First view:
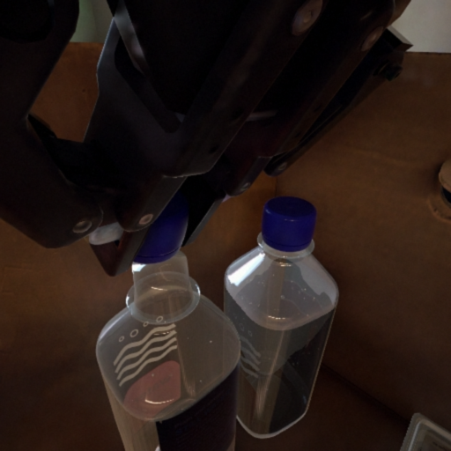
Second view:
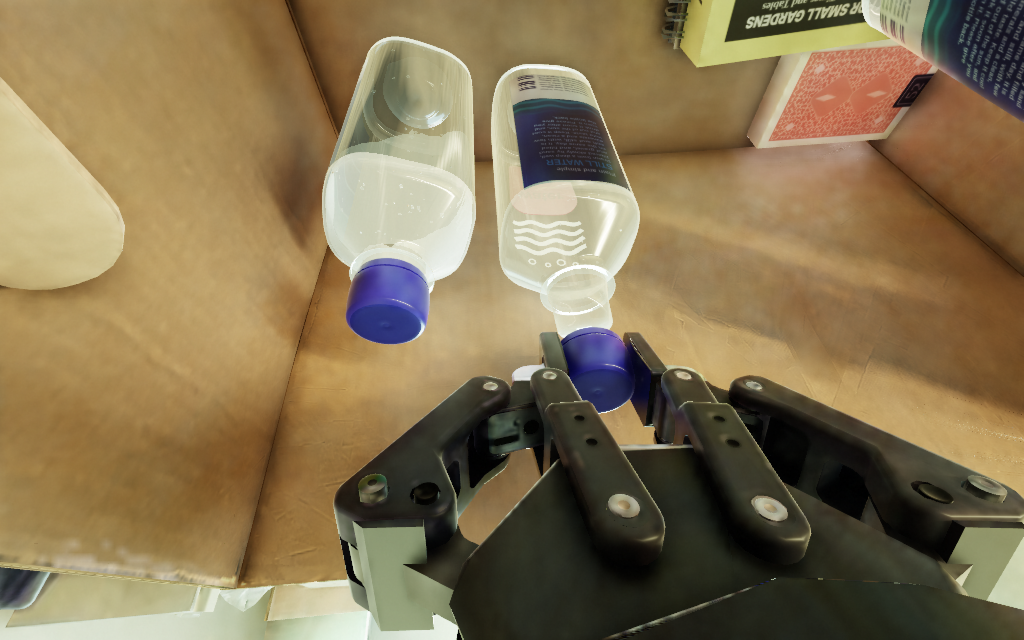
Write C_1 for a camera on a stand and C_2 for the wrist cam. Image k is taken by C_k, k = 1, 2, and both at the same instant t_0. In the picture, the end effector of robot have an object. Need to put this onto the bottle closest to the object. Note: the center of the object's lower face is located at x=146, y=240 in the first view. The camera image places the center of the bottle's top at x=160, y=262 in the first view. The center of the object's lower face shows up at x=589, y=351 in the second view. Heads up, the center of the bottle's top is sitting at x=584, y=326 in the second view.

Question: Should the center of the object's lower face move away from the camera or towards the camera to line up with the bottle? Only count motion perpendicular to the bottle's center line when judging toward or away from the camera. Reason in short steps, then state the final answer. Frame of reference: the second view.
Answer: The second view: leading end at x=589, y=351, bottle at x=584, y=326
The first view: leading end at x=146, y=240, bottle at x=160, y=262
Let g be the gap along the axis, d the offset away from the second view's camera, and s the offset to the right in the second view
s ≈ -0.4 mm
In the second view it looks 10.7 mm out along the axis: 0.83 g + 0.56 d = 10.7
In the first view it looks -4.3 mm across the axis (right is positive): -0.73 d - 0.68 s = -4.3
Solving: g = 8.7 mm, d = 6.3 mm
Answer: towards
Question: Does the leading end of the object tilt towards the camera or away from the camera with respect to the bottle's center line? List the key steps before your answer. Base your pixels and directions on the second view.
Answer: If it were straight, the object would be seen about 60° from end-on
It's seen about 45° from end-on
Its rear end leans 60 - 45 = 15° towards the camera, so its leading end points away from the camera
Answer: away
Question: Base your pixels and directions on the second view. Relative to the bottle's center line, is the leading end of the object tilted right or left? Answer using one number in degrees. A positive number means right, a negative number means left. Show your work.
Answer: Leading end at x=589, y=351
20 mm back along its center line: x=597, y=388
If it were straight, that would be at x=598, y=395
The difference has a component of 0.3 px left
At about 2.66 px/mm, that's 0.3 / 2.66 = 0.1 mm
Its rear end leans asin(0.1 / 20) = 0° that way
Answer: 0
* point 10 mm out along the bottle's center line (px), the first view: x=157, y=242
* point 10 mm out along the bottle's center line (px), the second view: x=589, y=346
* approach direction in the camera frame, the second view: [-0.07, -0.80, 0.59]
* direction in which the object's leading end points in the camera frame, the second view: [0.00, -0.64, 0.77]
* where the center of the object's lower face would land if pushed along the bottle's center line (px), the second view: x=585, y=334
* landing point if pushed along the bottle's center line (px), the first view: x=149, y=257
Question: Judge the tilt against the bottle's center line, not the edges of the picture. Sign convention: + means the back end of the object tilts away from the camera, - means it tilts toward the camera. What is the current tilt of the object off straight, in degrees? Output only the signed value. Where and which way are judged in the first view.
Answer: -10
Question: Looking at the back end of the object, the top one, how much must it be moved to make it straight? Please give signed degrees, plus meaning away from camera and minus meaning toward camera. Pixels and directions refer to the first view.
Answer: +10°
